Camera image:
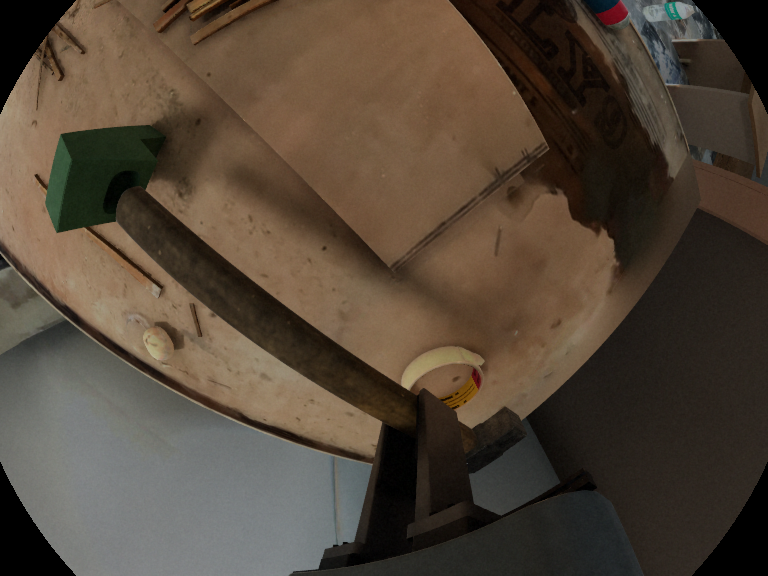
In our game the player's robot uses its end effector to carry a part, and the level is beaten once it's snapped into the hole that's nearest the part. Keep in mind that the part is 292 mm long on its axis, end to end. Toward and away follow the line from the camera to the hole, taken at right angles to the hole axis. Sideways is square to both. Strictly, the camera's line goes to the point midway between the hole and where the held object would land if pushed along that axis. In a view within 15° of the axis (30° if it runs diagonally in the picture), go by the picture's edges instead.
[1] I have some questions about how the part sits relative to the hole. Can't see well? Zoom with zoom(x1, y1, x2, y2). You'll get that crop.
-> zoom(30, 140, 250, 360)
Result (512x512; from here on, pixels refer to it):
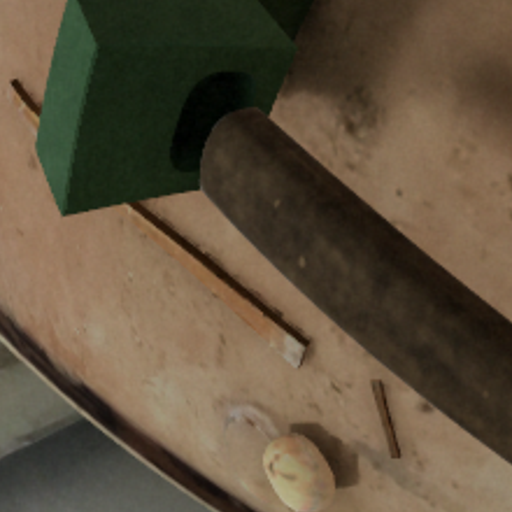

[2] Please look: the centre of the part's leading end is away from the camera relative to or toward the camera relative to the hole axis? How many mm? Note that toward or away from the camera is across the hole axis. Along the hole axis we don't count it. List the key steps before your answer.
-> Leading end at (223, 143), hole at (213, 122)
Gap along the axis ≈ 12.2 mm
Pushed straight in, it lands at (205, 117)
Its miss has a component of 9.1 px toward the camera
Scale that way ≈ 2.55 px/mm
Offset = 9.1 / 2.55 = 3.6 mm
Answer: Toward, 3.6 mm

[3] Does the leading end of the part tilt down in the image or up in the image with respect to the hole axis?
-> Down

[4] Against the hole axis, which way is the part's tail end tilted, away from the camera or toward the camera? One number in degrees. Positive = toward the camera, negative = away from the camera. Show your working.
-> If it were straight, the part would be seen about 47° from end-on
It's seen about 54° from end-on
Its tail end leans 54 - 47 = 7° away from the camera, so its leading end points toward the camera
Answer: -7
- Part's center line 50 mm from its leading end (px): (349, 261)
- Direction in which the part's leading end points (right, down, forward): [-0.76, -0.60, -0.26]
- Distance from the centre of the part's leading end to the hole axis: 3.7 mm
